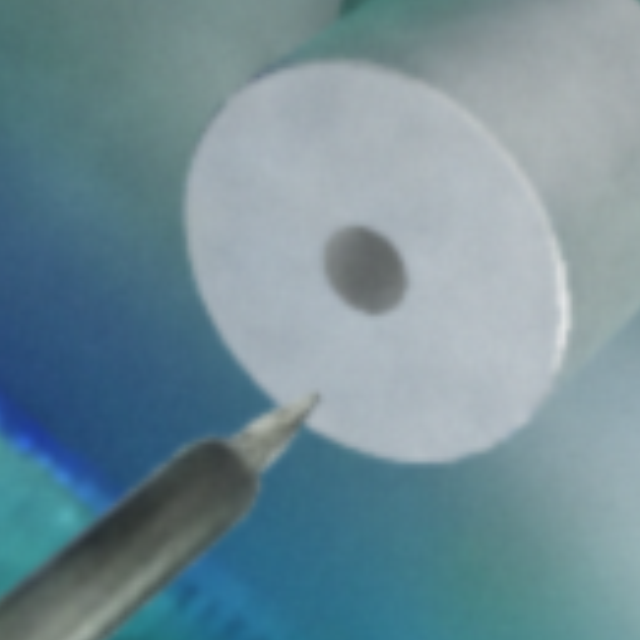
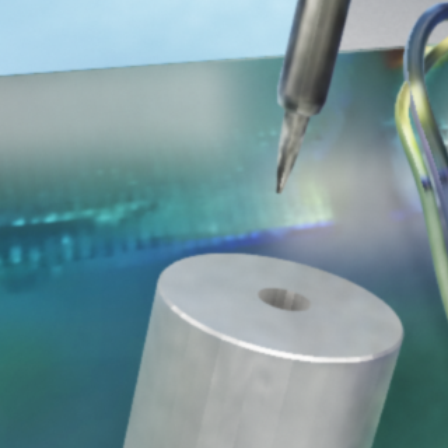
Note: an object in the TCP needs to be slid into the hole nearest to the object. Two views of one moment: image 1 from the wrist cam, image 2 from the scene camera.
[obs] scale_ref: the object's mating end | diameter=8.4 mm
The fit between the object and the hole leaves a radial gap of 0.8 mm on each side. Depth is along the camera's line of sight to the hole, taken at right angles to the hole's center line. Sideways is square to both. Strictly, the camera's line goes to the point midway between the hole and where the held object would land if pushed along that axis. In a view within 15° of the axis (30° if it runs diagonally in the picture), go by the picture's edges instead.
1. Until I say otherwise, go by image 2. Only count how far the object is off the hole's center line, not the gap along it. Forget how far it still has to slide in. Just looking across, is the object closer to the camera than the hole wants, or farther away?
closer
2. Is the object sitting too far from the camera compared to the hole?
No
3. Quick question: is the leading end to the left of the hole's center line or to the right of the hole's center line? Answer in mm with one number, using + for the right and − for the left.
-5.5
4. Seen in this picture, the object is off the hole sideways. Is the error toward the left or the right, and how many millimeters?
Toward the left, 5.5 mm
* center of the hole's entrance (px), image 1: (364, 270)
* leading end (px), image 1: (316, 396)
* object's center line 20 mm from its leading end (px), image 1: (197, 496)
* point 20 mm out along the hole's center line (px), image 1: (261, 354)
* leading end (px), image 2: (278, 193)
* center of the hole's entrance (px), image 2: (284, 299)
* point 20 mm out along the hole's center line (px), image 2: (310, 196)
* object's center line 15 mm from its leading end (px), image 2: (298, 108)
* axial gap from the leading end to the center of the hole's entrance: 20.3 mm
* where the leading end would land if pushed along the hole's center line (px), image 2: (253, 300)
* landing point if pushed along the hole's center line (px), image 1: (418, 307)
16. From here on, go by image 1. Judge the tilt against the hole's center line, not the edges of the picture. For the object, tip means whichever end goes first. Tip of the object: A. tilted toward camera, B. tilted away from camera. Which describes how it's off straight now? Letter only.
A
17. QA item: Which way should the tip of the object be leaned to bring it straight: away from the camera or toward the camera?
The tip should be leaned 1.8° away from the camera.
